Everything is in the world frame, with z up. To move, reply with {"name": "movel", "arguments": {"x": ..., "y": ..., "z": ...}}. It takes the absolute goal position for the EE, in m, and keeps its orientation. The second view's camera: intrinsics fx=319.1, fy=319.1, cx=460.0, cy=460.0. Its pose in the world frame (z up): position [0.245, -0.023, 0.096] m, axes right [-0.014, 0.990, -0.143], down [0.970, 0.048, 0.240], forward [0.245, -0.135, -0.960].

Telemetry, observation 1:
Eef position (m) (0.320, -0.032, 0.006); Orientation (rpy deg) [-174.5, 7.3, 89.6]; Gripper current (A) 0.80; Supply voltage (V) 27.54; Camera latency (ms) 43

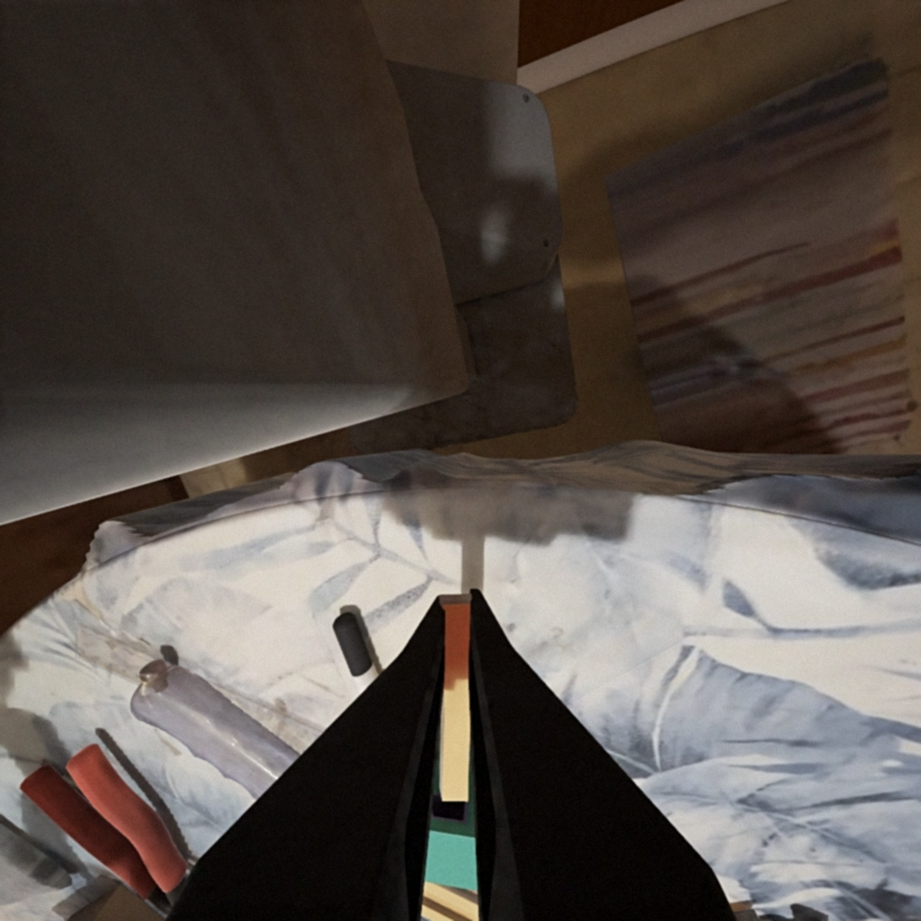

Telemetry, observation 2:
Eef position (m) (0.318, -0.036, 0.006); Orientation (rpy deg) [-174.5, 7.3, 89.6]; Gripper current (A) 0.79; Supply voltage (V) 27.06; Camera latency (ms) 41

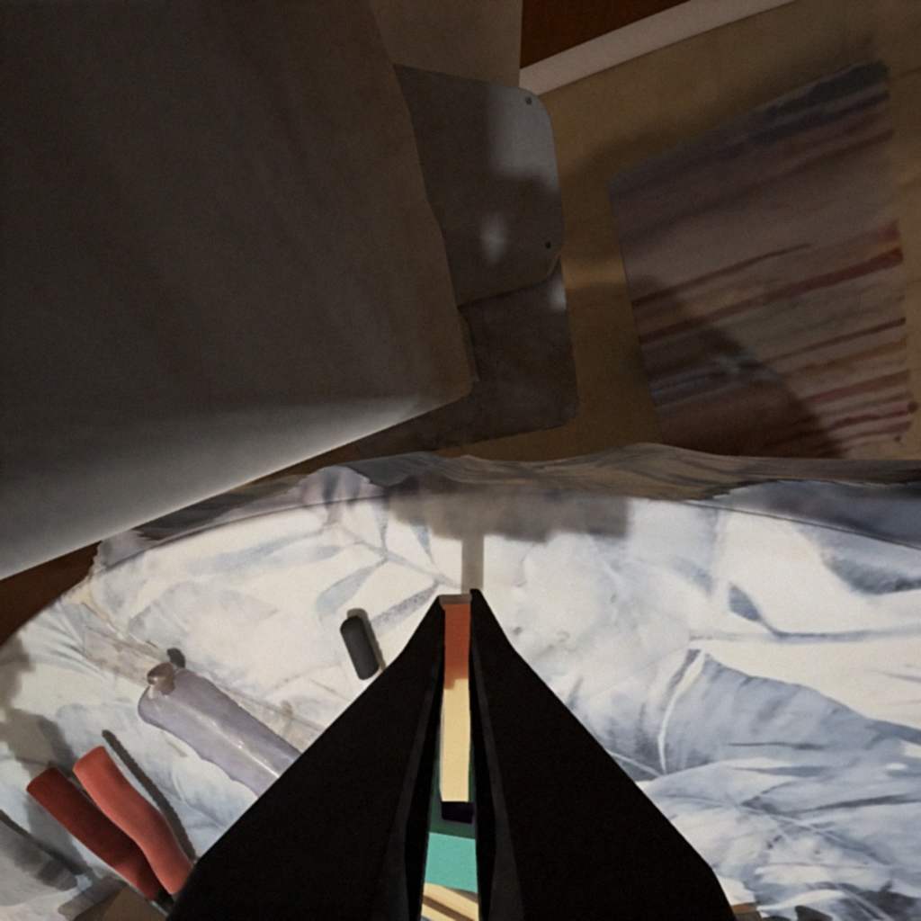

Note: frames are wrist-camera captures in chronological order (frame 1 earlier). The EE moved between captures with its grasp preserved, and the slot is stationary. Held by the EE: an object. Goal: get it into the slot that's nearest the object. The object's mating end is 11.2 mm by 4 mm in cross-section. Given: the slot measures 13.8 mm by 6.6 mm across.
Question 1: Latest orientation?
[-174.5, 7.3, 89.6]
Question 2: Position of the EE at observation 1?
(0.320, -0.032, 0.006)
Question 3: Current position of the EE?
(0.318, -0.036, 0.006)
